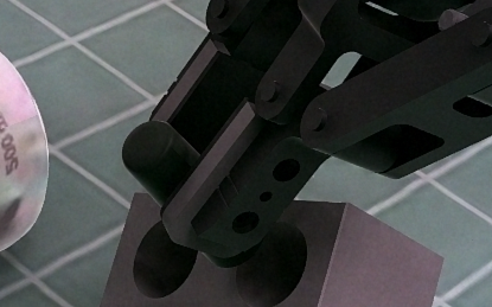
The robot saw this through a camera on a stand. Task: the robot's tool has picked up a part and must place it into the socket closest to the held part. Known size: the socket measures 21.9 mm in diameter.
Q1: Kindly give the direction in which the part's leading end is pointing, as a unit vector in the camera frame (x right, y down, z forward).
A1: [0.48, 0.56, 0.67]
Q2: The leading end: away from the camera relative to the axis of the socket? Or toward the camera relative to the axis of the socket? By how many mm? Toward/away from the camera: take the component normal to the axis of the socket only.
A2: Away, 8.9 mm
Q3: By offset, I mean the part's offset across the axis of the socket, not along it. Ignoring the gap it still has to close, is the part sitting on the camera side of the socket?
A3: No
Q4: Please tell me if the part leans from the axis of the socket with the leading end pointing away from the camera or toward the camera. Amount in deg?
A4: Away, 4°
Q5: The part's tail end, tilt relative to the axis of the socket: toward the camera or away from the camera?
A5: Toward
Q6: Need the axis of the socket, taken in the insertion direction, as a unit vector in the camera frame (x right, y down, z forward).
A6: [0.65, 0.40, 0.65]
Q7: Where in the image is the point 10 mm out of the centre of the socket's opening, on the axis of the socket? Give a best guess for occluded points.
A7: [244, 250]
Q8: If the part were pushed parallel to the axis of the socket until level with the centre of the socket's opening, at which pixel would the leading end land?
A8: [251, 247]
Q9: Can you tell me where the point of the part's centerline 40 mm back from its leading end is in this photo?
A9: [150, 148]
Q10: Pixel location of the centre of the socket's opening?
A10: [271, 265]
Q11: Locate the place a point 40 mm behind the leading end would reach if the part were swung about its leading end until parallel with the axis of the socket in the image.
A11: [121, 177]
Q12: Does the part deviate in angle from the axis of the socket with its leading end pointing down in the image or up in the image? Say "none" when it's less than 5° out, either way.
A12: Down
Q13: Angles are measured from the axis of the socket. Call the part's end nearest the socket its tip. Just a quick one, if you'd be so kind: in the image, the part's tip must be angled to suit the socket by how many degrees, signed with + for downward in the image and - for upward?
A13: -13°
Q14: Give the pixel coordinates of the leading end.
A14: [235, 238]
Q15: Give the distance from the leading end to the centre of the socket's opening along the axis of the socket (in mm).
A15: 6.0 mm
